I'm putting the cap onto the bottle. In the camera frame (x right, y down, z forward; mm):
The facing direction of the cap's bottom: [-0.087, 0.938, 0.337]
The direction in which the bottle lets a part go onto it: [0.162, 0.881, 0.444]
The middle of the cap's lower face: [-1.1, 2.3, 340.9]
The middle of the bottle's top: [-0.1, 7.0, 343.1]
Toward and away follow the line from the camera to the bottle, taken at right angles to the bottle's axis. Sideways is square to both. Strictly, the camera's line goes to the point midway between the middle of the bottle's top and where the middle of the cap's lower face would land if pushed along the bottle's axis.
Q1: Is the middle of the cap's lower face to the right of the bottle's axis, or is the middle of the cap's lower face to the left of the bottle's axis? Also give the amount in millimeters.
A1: left, 0.1 mm

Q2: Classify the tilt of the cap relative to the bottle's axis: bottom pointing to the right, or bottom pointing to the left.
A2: left

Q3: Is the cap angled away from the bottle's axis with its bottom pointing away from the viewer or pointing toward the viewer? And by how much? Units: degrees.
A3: toward, 6°
